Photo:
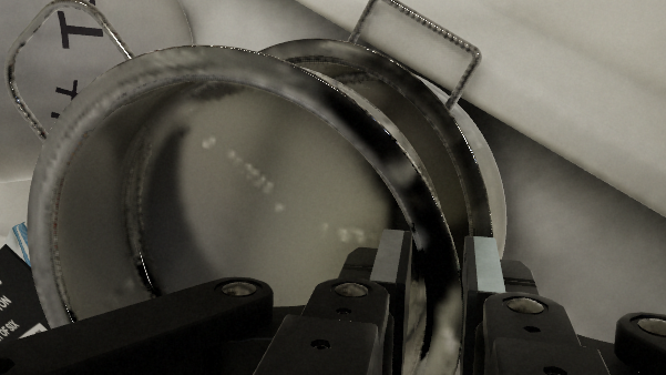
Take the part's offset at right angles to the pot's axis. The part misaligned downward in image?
No
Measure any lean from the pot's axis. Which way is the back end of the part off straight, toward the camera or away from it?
Toward the camera, by 8°.
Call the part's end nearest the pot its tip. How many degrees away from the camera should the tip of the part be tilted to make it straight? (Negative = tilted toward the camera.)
-8°
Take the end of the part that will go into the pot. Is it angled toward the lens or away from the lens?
Away from the lens
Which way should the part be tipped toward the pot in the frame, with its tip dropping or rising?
dropping
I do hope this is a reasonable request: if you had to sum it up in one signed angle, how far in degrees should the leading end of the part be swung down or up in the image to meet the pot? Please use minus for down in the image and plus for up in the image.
-14°
